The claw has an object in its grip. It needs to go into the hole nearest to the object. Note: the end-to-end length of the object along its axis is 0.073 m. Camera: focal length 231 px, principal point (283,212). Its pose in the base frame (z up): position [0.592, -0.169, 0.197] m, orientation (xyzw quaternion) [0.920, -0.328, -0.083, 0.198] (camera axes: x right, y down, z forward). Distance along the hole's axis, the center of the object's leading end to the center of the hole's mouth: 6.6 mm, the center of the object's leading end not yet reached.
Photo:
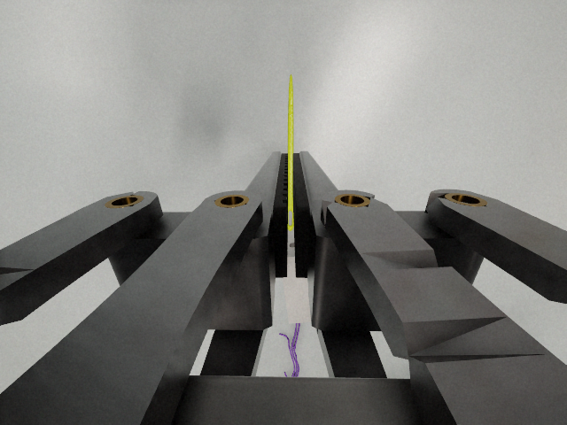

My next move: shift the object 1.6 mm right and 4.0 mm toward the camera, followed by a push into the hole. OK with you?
Not yet. Tilt the object's back end 6° left, pivoting on its leading end. Then make that move, and guide it straight in.
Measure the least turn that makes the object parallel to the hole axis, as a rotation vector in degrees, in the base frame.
[0, 0, 6]
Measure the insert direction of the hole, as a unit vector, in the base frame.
[-0.55, -0.84, 0.00]
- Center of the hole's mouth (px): (294,244)
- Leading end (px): (290,230)
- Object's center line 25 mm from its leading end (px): (290,186)
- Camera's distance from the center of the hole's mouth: 12.5 cm
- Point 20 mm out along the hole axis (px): (291,211)
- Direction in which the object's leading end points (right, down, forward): [0.01, 0.91, 0.42]
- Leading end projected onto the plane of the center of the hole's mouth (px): (291,241)
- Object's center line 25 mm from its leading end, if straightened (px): (285,186)
